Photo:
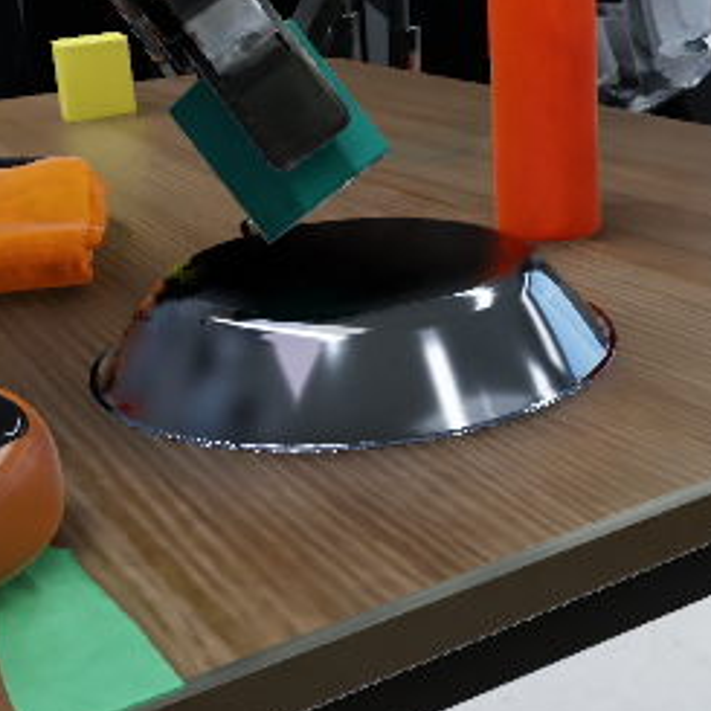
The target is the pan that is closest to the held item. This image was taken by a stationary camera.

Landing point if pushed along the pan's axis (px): [334, 266]
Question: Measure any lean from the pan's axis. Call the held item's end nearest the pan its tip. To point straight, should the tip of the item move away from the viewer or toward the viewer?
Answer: away
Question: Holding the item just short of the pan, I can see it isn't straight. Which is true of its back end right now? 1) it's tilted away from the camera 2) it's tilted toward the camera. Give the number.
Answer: 1
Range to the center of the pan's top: 34.5 cm
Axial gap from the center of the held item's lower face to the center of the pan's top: 1.78 cm
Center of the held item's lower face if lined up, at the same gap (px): [348, 191]
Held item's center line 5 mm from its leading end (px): [317, 181]
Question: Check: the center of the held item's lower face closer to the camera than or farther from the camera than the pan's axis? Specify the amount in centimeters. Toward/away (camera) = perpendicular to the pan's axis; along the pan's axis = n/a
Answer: Hard to tell from this view: somewhere between 1.00 cm closer and 0.10 cm farther. A closer look or another angle would help.
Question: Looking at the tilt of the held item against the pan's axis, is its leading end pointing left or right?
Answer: Right
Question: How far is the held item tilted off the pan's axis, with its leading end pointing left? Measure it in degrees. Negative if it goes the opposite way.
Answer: -33
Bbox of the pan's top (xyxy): [175, 213, 528, 315]
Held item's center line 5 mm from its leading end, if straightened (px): [327, 177]
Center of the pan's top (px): [353, 258]
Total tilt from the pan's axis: 36°
